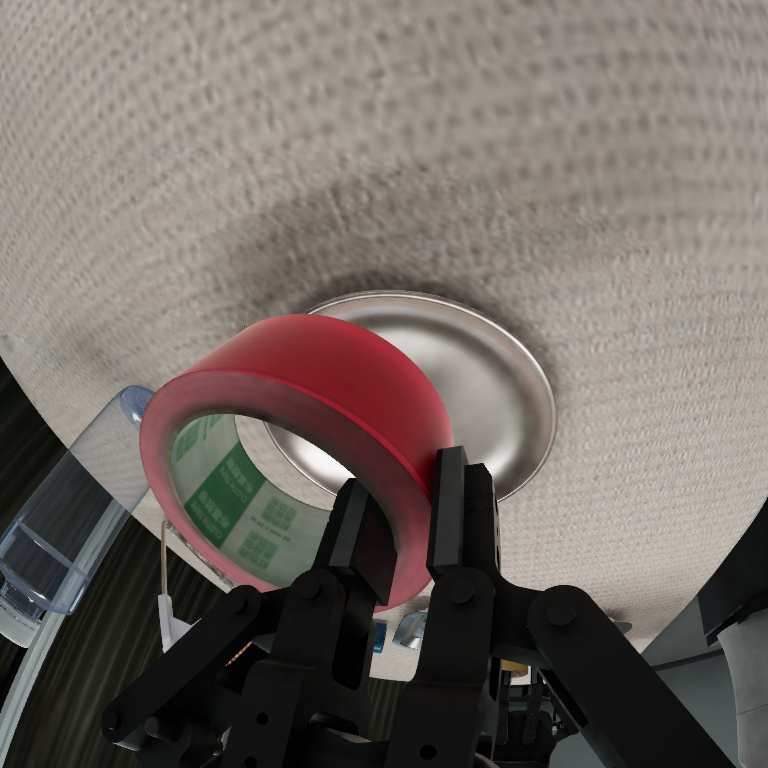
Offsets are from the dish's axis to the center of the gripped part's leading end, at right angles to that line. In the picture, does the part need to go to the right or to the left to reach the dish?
It needs to go to the right.
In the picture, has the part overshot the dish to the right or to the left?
It has overshot to the left.
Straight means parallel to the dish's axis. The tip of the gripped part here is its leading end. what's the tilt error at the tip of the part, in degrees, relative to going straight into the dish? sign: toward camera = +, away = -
-10°
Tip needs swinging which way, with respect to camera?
Toward the camera.
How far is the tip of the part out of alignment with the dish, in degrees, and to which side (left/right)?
4 degrees, right
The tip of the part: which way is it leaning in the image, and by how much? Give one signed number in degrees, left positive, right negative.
-4°
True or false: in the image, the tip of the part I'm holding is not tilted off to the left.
True
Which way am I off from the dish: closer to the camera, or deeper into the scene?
Closer to the camera.
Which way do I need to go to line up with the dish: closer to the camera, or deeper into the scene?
Deeper into the scene.
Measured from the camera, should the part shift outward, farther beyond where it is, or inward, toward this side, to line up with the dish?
Outward
